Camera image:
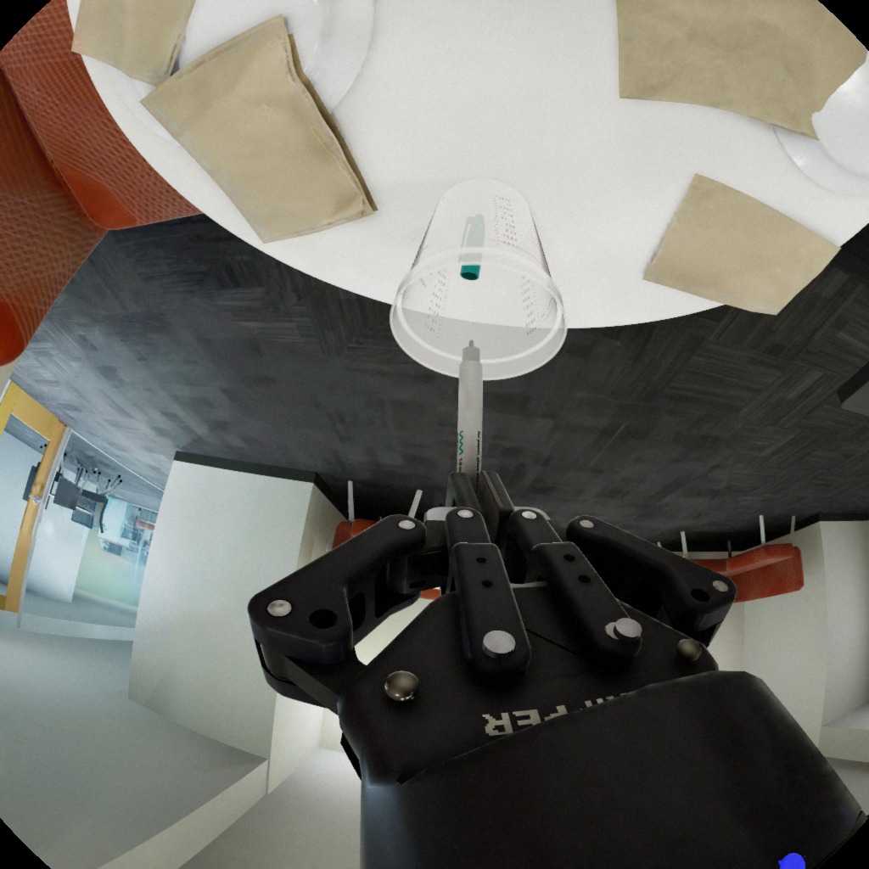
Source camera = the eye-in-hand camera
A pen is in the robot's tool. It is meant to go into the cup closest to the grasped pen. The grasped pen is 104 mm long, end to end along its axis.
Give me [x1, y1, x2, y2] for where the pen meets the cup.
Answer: [360, 160, 710, 510]
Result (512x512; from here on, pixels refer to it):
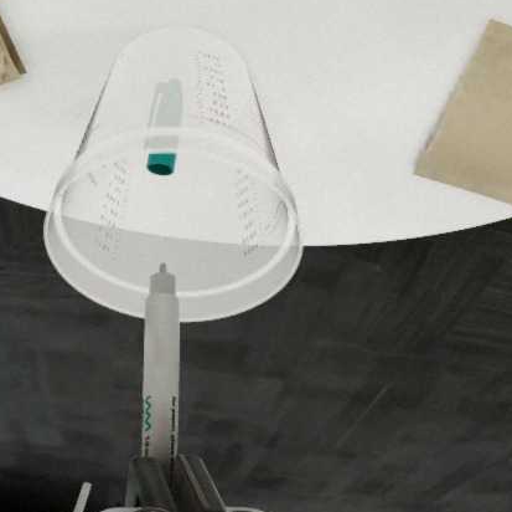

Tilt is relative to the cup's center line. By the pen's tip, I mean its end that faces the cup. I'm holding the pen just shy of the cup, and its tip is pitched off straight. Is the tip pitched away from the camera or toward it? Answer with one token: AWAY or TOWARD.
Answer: TOWARD

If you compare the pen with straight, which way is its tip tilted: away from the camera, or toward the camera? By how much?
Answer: Toward the camera, 6 degrees

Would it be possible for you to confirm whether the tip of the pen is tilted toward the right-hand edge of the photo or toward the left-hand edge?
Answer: It is tilted toward the left-hand edge.

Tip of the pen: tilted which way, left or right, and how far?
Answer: 3° to the left

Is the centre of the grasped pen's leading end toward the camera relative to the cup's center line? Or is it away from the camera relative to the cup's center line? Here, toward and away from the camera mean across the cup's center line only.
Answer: Toward

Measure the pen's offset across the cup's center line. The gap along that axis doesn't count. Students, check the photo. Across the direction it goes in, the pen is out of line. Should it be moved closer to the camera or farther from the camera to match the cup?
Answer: Farther

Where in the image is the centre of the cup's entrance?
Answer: (172,250)

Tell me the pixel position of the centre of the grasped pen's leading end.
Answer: (162,263)

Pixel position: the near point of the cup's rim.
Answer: (179,153)

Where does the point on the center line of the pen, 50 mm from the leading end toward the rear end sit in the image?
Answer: (160,397)

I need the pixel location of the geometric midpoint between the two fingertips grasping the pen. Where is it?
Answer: (161,486)

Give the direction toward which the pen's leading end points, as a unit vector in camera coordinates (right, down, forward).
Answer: [0.05, -0.94, 0.33]

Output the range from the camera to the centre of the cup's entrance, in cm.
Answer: 21.4 cm

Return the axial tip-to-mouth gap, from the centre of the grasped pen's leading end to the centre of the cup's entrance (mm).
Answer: 9 mm

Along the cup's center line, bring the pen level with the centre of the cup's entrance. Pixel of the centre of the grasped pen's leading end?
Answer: (164,245)

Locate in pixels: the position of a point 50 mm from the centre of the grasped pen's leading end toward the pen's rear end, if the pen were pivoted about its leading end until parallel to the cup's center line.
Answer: (153,390)
